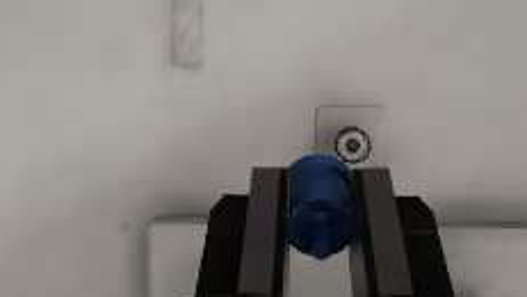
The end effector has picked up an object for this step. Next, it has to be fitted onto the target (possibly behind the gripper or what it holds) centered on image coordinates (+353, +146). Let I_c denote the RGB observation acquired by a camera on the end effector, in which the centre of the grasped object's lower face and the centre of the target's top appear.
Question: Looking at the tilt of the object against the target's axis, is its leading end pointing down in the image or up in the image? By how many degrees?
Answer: 26 deg up
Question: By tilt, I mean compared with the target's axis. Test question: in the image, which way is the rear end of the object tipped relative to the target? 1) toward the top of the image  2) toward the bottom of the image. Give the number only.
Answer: 2
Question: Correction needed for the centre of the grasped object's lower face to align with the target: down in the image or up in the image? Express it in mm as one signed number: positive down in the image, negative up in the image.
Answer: -5.0
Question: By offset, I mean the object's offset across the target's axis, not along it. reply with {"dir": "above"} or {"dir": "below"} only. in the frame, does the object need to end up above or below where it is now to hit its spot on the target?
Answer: {"dir": "above"}
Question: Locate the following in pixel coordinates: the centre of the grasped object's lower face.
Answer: (318, 183)
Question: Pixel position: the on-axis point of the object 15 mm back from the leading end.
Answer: (319, 228)
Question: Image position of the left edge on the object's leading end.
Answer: (281, 184)
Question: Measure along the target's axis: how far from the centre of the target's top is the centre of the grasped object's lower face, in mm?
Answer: Unclear when looking along the axis: about 20 to 42 mm. A side view would help.
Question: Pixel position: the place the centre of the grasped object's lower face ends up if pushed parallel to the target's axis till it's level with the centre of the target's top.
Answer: (319, 167)
